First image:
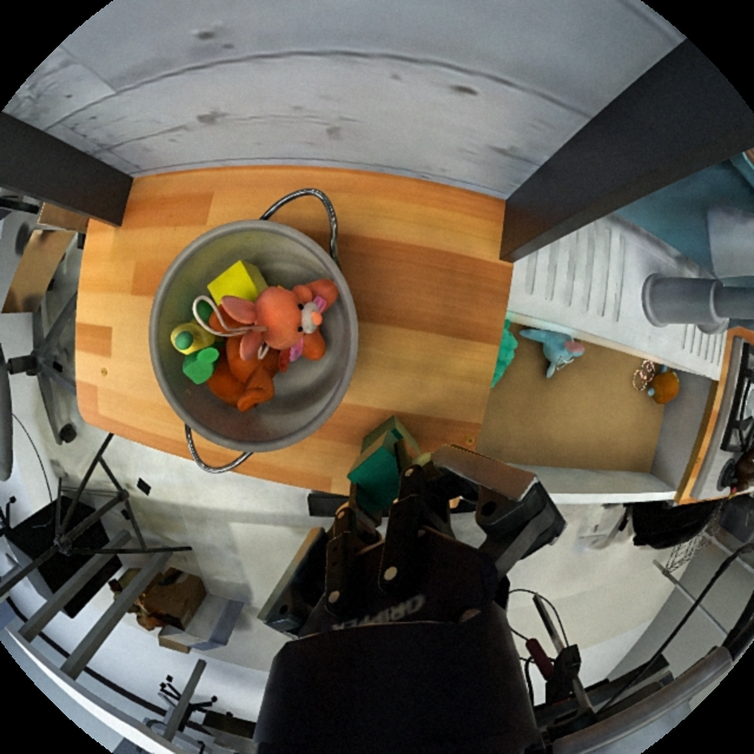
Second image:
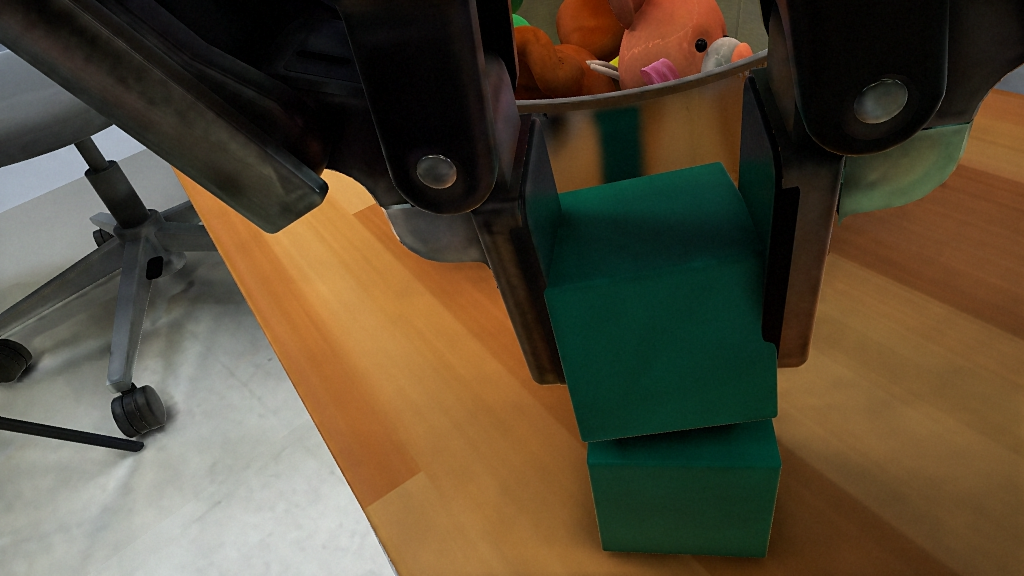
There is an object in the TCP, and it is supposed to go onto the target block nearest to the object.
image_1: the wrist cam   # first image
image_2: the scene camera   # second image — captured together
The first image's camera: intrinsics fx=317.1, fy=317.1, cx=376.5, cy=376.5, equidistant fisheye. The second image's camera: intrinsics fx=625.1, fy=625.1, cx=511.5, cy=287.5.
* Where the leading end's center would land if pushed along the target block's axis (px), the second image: [663, 383]
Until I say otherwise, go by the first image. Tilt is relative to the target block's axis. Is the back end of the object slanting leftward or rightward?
It slants leftward.
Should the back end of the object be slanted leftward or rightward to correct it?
It should be slanted rightward.
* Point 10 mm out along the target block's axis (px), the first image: [392, 464]
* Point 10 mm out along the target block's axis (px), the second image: [674, 350]
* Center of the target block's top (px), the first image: [391, 457]
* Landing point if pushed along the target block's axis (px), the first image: [387, 457]
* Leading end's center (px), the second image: [663, 368]
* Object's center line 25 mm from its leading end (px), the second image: [644, 242]
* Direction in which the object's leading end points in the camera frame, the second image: [0.24, 0.82, 0.52]
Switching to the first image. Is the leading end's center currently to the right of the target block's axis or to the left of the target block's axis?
Left
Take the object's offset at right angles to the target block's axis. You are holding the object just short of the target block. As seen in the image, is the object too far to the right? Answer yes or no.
No
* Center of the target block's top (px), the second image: [675, 390]
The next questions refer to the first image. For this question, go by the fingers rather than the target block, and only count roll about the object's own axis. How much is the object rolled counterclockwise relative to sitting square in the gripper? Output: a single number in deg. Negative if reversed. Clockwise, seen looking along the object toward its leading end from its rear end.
6
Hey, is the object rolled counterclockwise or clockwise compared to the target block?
Counterclockwise
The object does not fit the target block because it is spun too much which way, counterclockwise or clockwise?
counterclockwise
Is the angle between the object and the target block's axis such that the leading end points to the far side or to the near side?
Far side
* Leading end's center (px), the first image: [387, 459]
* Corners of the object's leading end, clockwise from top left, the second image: [575, 330], [731, 305], [779, 419], [581, 445]
